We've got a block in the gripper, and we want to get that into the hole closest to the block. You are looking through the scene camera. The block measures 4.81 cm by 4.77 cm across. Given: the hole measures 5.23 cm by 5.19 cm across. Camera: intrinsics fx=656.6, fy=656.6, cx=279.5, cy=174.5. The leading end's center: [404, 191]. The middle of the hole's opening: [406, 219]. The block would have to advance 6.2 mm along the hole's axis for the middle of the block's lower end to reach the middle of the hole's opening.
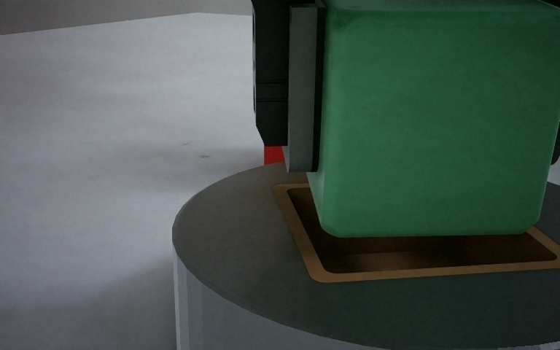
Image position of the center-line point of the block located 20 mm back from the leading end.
[413, 114]

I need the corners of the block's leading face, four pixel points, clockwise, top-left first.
[300, 155], [465, 153], [538, 237], [323, 241]

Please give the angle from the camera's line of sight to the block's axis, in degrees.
65

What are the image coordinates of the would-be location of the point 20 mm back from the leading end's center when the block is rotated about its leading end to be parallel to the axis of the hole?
[410, 112]

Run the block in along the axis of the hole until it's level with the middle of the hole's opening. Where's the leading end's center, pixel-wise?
[402, 214]

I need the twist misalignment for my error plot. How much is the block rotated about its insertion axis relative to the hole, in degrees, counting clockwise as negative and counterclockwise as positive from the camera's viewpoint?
-4°

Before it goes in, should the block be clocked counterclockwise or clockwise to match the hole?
counterclockwise

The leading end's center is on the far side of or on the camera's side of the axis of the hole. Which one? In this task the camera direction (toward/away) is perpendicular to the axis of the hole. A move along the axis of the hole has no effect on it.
far side

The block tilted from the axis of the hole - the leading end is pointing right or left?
left

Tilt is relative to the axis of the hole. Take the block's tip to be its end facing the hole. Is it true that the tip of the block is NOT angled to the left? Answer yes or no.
no

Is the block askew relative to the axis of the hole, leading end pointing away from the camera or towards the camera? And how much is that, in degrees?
6° away

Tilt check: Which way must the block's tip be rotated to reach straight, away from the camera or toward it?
The tip must be rotated 6° toward the camera.

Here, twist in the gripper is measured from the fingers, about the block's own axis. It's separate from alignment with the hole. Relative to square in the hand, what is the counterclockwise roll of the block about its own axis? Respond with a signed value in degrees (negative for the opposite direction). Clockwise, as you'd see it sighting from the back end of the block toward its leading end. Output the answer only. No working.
0
